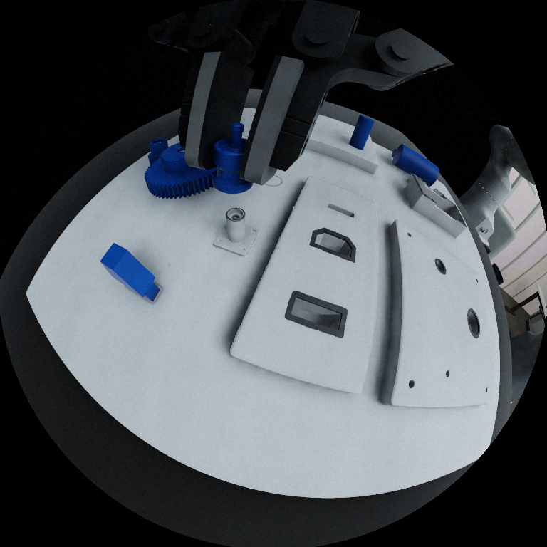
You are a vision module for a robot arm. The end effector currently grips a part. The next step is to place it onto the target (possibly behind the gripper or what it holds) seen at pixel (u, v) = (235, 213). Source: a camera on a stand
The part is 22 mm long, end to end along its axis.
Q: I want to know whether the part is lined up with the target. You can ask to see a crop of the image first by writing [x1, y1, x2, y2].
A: [150, 100, 300, 250]
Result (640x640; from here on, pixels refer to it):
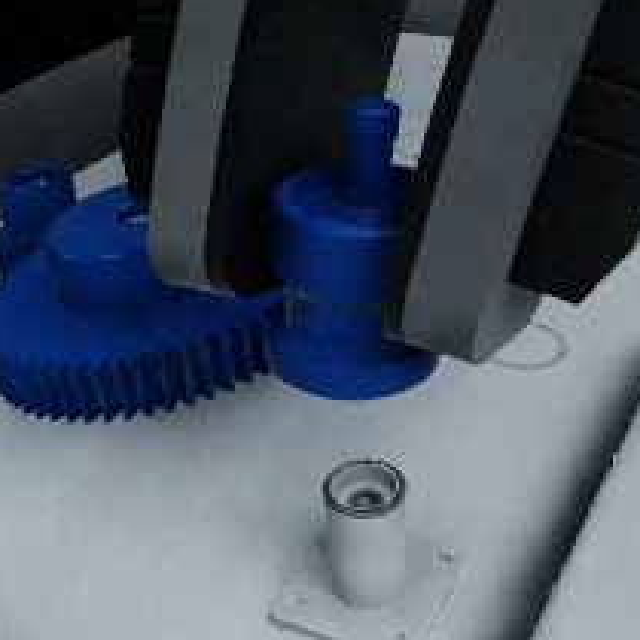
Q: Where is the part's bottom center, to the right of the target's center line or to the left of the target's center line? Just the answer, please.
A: left
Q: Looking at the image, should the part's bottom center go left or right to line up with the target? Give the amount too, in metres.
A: 0.0007 m right
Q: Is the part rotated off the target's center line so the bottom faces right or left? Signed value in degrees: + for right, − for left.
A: -4
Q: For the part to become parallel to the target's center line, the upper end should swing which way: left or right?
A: left
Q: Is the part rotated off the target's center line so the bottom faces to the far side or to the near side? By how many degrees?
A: 2° to the far side
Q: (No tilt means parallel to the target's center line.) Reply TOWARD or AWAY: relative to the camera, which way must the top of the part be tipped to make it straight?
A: AWAY
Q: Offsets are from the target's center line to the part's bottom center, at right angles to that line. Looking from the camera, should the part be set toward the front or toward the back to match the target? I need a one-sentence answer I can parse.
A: It should be set toward the back.
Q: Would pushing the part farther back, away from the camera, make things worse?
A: No
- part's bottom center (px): (353,351)
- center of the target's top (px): (365,484)
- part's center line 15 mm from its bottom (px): (365,192)
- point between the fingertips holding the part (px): (376,207)
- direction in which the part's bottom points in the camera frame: [-0.19, 0.46, 0.87]
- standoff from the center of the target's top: 0.0170 m
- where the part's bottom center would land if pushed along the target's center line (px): (358,495)
